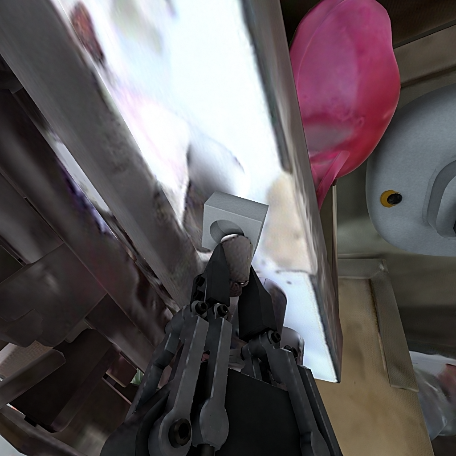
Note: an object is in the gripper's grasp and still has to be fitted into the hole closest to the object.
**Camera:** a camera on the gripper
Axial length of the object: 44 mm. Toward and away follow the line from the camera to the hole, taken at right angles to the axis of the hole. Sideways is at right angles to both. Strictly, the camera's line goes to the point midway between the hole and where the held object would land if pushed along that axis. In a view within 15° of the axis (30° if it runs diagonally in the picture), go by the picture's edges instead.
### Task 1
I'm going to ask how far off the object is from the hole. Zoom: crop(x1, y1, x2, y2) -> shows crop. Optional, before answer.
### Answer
crop(170, 200, 270, 300)
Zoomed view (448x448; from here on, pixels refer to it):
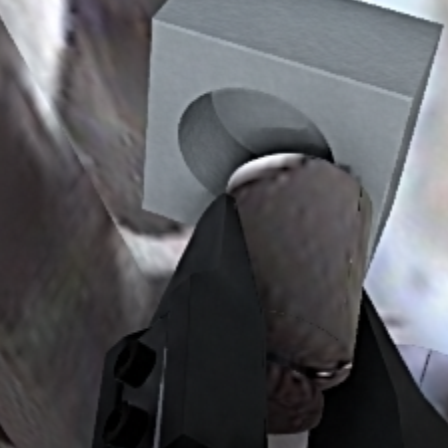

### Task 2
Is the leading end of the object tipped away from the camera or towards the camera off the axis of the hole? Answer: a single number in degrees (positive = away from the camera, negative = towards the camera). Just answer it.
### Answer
-7

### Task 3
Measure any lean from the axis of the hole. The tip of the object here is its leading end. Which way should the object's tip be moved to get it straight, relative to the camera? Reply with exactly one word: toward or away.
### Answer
away

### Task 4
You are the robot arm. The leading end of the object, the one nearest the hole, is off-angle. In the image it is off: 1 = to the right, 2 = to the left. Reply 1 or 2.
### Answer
2

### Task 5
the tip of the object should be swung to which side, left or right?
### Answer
right

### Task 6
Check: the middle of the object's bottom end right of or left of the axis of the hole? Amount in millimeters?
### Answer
Right, 10.8 mm

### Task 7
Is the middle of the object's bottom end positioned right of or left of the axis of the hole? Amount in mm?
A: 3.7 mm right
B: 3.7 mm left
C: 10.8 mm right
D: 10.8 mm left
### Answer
C
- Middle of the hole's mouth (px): (254, 155)
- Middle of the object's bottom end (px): (301, 191)
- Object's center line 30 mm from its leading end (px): (270, 334)
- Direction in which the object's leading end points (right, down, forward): [0.19, -0.72, 0.66]
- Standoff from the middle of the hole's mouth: 4.7 mm
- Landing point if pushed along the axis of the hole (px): (309, 176)
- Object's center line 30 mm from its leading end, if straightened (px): (243, 308)
